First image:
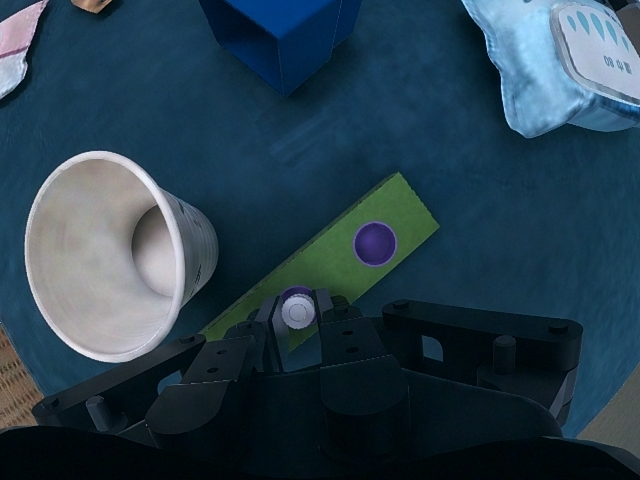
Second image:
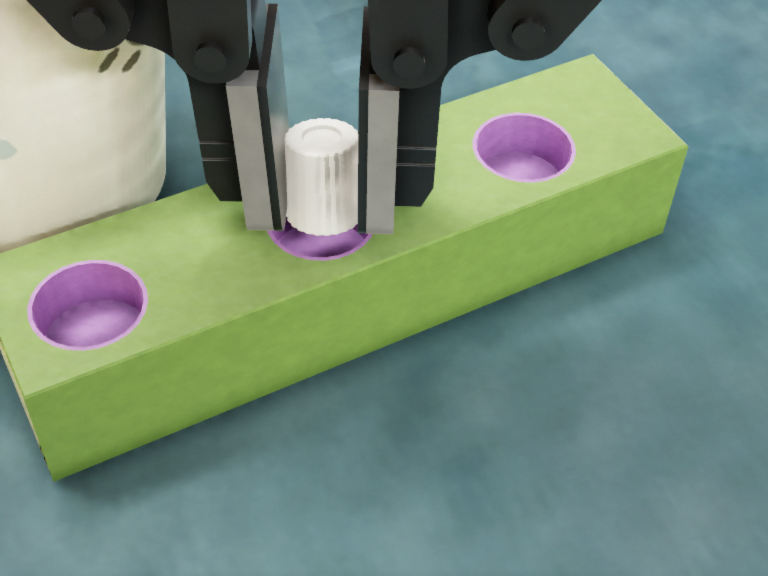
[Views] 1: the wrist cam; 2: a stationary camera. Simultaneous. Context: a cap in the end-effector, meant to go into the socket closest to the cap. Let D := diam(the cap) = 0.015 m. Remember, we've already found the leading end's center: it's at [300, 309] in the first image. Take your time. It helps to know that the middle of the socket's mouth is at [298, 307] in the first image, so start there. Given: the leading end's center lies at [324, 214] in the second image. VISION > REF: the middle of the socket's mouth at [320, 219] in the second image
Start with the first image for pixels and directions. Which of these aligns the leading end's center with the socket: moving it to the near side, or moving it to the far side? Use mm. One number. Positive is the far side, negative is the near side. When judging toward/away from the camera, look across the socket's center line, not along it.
-0.2

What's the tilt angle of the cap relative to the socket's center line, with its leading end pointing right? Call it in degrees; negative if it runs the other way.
4

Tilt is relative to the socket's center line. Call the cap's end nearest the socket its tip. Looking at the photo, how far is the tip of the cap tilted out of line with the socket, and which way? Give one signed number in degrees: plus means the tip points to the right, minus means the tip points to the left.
4°

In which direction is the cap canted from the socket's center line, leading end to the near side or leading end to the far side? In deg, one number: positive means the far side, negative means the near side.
11
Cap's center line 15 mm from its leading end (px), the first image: [298, 312]
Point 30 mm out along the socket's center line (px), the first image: [298, 327]
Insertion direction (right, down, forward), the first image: [-0.06, -0.05, 1.00]
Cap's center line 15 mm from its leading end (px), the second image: [322, 148]
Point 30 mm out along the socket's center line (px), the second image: [318, 101]
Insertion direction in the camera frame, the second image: [-0.03, 0.66, 0.75]
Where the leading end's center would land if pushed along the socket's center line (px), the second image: [324, 221]
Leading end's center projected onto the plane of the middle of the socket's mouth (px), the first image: [300, 308]

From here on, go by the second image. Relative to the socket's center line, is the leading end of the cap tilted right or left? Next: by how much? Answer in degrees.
Right, 1°
